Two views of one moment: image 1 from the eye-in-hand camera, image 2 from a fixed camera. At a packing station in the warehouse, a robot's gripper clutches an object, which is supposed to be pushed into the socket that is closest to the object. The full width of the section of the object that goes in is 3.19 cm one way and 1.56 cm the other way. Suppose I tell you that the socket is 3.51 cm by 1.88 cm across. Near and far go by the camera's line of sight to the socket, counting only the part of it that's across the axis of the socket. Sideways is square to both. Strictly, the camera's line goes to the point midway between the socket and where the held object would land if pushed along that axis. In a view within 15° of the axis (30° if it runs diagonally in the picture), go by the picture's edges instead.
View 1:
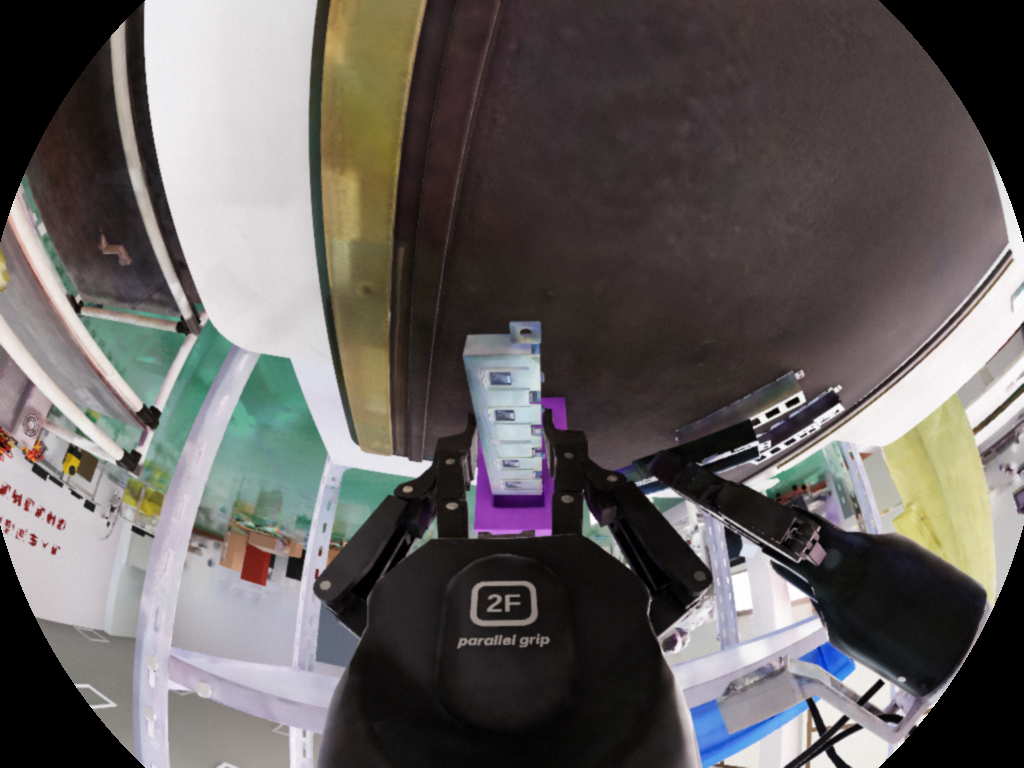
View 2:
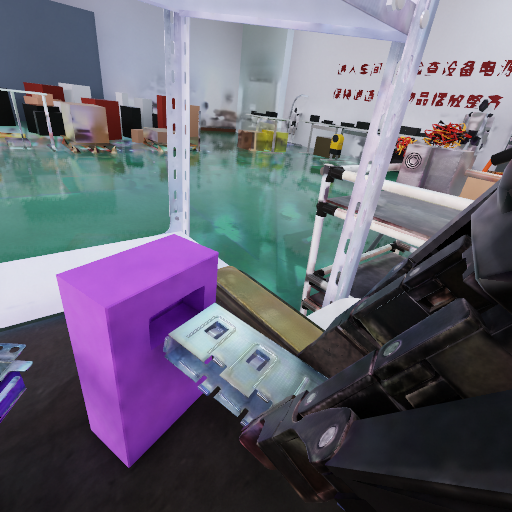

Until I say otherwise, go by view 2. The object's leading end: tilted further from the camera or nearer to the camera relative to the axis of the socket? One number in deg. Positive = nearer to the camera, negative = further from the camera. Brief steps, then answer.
If it were straight, the object would be seen about 58° from end-on
It's seen about 67° from end-on
Its tail end leans 67 - 58 = 9° further from the camera, so its leading end points nearer to the camera
So: +9
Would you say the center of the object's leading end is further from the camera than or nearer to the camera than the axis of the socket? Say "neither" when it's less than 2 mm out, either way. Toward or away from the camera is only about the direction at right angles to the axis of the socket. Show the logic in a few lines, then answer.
View 2: leading end at (188, 326), socket at (179, 315)
View 1: leading end at (517, 486), socket at (518, 494)
Let g be the gap along the axis, d the offset away from view 2's camera, and s the offset downward in view 2
s ≈ 2.1 mm
In view 2 it looks 6.5 mm out along the axis: 0.83 g + 0.56 d = 6.5
In view 1 it looks 0.1 mm across the axis (right is positive): -0.57 d + 0.82 s = 0.1
Solving: g = 5.9 mm, d = 2.8 mm
So: Further
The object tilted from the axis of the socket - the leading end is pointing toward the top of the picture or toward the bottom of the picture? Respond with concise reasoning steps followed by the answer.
Leading end at (188, 326)
50 mm back along its center line: (274, 394)
If it were straight, that would be at (279, 380)
The difference has a component of 15.0 px toward the bottom of the picture
At about 2.59 px/mm, that's 15.0 / 2.59 = 5.8 mm
Its tail end leans asin(5.8 / 50) = 7° that way, so its leading end points toward the top of the picture
So: Up
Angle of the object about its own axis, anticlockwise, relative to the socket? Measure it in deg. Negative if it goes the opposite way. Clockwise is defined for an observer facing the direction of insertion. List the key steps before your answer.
Across its leading end, its midline runs from (163, 344) to (210, 311)
Matched to the socket, that would run from (162, 344) to (210, 310)
So it's rolled about 1° clockwise
So: -1
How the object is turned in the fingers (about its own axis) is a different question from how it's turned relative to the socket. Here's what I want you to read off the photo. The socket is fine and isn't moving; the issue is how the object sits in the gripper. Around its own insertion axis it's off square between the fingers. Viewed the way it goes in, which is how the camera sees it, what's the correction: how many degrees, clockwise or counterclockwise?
3 degrees counterclockwise
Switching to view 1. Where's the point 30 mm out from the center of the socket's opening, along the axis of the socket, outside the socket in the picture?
(516, 477)
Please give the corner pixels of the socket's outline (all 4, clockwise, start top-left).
(492, 481), (544, 480), (545, 507), (491, 507)
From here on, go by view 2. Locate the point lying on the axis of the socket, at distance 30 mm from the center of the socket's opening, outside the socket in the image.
(228, 344)
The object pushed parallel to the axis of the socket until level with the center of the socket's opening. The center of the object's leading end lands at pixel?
(179, 320)
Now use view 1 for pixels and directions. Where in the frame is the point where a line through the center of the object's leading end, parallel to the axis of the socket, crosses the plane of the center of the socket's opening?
(518, 489)
